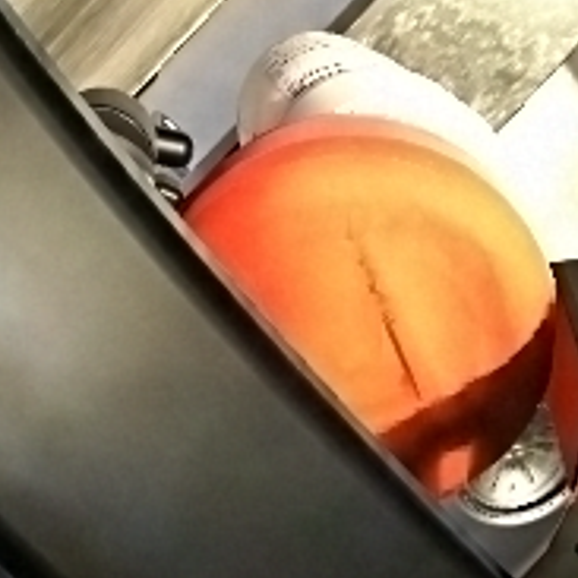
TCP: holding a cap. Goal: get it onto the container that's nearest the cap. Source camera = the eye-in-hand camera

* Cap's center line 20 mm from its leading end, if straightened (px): (374, 326)
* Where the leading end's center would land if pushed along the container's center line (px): (310, 208)
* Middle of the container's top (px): (401, 209)
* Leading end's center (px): (352, 286)
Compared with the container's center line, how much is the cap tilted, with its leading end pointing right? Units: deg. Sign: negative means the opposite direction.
12.4
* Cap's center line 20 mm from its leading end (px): (350, 326)
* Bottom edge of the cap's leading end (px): (349, 439)
